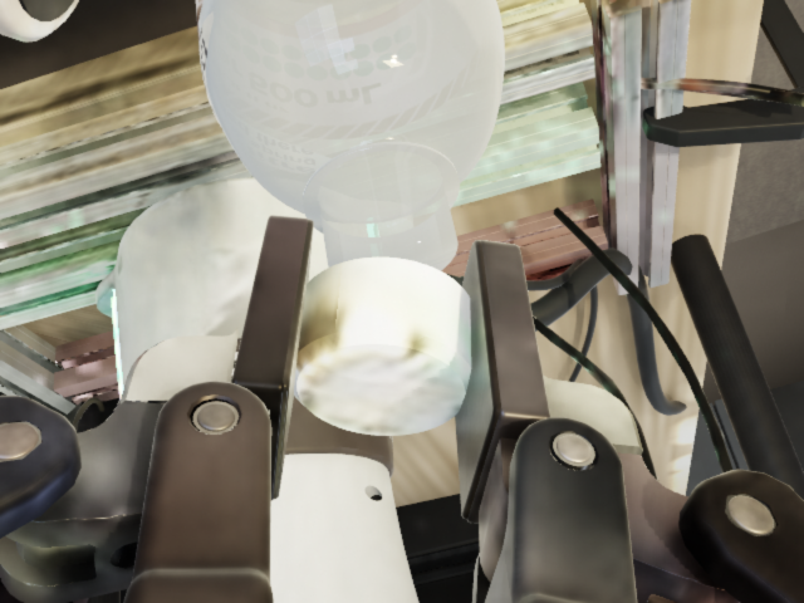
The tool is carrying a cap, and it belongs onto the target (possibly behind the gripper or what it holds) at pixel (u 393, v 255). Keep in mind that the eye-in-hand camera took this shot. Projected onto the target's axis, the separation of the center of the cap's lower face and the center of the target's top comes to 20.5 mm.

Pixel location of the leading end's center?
[386, 315]

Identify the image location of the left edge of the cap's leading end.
[299, 318]

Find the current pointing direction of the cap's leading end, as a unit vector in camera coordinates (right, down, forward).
[0.04, -0.78, 0.62]

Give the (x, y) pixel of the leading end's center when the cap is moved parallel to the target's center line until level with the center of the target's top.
[366, 208]

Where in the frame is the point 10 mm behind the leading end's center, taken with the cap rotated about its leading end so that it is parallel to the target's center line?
[396, 374]

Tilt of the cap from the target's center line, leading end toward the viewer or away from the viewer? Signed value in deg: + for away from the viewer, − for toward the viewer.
10

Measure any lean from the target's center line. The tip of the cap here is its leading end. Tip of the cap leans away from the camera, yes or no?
Yes

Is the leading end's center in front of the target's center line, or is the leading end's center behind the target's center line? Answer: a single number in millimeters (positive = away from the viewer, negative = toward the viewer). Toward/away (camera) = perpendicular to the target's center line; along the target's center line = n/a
-16

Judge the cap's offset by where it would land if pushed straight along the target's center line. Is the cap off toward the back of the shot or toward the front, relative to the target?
Toward the front

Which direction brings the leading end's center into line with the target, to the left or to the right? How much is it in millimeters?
3 mm right

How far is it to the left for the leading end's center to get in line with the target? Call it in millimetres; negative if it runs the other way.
-3

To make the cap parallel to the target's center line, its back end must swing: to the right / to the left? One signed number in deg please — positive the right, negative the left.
11

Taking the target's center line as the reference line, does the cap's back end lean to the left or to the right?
left
